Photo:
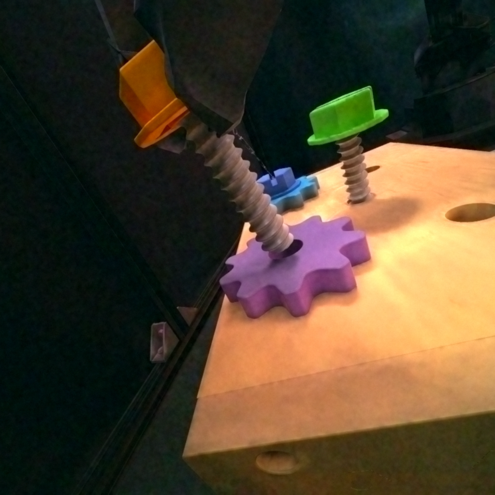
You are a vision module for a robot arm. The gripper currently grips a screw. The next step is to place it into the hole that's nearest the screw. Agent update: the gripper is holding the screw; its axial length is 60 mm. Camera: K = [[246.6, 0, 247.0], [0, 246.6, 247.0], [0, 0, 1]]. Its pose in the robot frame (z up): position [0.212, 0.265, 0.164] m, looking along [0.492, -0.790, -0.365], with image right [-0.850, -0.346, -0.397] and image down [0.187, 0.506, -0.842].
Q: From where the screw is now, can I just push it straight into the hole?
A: No. Swing the screw's top 9 degrees right and 5 degrees to the far side, pivoting on its leading end. Shift the screw 1.1 mm right and 5.6 mm to the far side. Then slide it straight in.
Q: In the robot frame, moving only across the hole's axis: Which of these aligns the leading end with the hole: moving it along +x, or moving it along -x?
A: +x
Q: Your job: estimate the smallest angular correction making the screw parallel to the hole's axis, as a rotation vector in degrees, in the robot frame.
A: [8, -6, 0]
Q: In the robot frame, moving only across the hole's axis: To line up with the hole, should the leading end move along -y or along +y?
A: -y
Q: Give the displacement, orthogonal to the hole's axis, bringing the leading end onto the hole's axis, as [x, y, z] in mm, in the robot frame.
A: [1.2, -5.5, 0.0]
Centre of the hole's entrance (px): (285, 248)
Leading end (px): (279, 244)
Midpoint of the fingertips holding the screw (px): (191, 148)
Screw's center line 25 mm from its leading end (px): (239, 181)
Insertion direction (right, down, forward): [0.40, 0.84, 0.36]
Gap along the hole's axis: 4.9 mm
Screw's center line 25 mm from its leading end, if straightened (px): (251, 174)
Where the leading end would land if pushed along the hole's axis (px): (284, 256)
